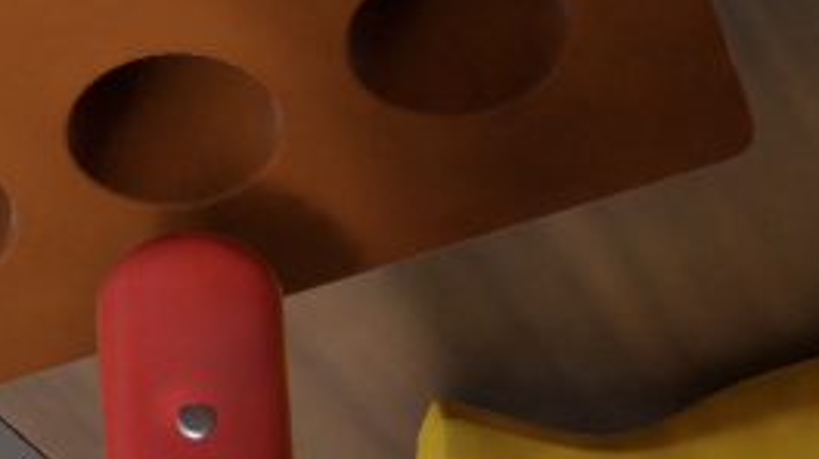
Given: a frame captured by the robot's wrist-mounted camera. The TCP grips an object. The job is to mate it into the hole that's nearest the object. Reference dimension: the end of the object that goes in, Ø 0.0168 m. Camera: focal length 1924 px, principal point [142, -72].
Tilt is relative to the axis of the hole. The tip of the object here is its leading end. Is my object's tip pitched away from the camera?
No.
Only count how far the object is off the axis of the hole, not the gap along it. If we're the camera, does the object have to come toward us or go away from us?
toward us
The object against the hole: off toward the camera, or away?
away
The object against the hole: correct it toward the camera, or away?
toward the camera
